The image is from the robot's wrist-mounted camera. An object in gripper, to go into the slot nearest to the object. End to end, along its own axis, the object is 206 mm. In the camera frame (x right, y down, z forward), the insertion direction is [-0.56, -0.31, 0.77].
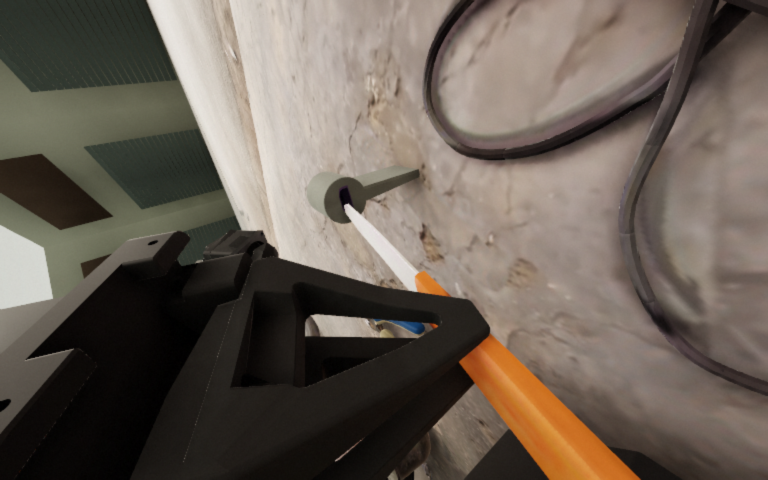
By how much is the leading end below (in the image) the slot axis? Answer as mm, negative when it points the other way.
+5.5
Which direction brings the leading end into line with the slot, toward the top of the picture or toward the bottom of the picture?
Up
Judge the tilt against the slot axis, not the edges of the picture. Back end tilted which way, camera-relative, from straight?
Toward the camera.
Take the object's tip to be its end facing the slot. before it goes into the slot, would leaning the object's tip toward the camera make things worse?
no
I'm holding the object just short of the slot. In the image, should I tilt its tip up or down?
Down
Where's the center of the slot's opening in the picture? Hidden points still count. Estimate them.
[346, 201]
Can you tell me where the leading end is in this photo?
[345, 208]
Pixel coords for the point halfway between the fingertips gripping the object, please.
[476, 337]
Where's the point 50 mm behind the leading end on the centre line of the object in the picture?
[372, 238]
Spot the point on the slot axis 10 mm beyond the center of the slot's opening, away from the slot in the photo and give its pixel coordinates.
[352, 203]
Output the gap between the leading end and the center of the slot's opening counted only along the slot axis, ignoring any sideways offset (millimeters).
3.2 mm
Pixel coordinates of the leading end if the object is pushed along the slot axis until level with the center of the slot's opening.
[343, 207]
